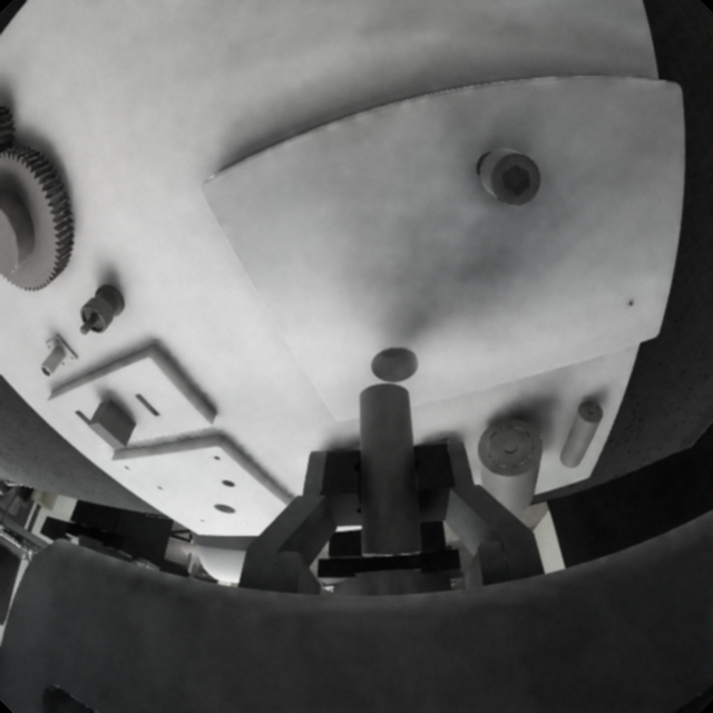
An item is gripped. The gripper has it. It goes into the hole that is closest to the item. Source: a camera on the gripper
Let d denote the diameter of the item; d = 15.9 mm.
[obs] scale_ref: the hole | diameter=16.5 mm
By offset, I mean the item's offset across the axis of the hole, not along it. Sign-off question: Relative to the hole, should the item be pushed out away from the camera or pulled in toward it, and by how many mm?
Out away from the camera, 2.3 mm

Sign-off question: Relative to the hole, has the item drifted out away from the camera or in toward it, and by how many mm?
In toward the camera, 2.3 mm

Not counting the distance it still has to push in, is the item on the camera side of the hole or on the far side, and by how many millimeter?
On the camera side, 2.3 mm.

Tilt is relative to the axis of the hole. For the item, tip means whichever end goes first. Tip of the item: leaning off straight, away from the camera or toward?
Toward

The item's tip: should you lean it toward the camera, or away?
away

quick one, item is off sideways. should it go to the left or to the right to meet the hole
to the right

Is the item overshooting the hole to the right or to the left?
left
